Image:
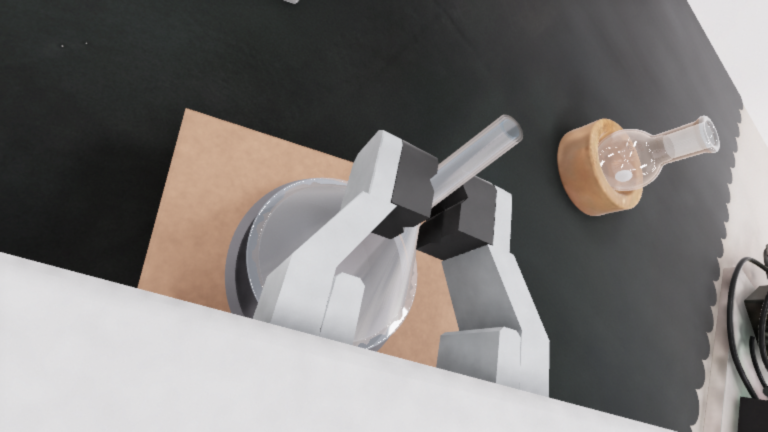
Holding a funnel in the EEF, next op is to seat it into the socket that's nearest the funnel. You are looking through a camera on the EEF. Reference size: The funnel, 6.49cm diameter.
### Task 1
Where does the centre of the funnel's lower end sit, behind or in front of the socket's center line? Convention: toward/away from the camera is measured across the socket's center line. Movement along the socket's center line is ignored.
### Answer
In front

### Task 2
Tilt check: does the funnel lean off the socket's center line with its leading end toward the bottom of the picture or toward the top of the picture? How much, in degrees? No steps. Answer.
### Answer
Down, 11 degrees
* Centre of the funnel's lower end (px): (340, 259)
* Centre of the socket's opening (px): (328, 271)
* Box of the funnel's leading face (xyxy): [246, 178, 416, 354]
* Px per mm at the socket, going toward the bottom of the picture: 2.5
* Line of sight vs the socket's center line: 24 degrees
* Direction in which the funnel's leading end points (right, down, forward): [-0.47, 0.38, 0.80]
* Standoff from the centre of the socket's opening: 17.7 mm
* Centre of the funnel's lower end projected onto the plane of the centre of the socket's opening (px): (321, 263)
